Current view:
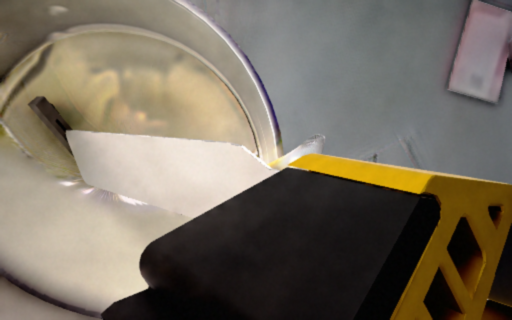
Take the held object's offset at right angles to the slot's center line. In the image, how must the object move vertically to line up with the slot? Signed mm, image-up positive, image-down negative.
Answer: +9.7 mm
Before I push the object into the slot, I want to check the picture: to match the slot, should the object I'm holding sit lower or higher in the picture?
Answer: higher
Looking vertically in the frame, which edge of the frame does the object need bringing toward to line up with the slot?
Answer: The top edge
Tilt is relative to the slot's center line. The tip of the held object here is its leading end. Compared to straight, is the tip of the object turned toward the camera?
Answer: No
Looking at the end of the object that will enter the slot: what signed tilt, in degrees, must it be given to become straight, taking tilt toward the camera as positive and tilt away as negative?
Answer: 4°
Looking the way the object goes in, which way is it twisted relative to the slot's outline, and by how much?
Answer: Clockwise, 20°
